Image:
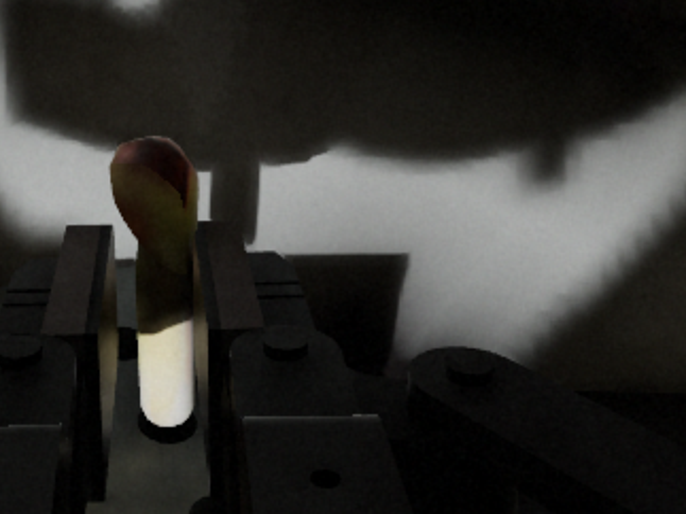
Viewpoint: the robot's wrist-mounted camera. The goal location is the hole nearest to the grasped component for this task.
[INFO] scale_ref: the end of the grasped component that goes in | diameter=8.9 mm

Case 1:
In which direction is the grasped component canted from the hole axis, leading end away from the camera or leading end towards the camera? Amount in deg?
12° away
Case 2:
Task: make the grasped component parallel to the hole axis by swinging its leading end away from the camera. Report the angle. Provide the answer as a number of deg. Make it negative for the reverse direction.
-12
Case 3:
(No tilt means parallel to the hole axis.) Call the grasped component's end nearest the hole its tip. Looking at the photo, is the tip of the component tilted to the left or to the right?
To the right.
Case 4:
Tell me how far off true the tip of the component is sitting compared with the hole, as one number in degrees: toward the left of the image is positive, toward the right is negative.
-5°
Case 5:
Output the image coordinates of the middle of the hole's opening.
(167, 422)
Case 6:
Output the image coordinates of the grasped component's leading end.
(168, 408)
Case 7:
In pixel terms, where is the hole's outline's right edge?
(197, 425)
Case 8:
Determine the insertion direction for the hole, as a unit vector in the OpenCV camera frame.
[-0.08, 0.91, 0.41]
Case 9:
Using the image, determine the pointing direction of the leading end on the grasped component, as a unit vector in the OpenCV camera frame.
[0.02, 0.82, 0.58]
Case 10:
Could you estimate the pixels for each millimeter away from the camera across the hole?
4.2
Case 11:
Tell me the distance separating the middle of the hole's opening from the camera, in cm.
18.6 cm
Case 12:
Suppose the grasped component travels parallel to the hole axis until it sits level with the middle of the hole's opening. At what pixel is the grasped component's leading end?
(166, 419)
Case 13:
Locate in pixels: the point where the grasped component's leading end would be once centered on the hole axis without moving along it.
(168, 411)
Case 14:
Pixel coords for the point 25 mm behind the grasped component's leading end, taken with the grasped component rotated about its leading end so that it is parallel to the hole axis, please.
(181, 282)
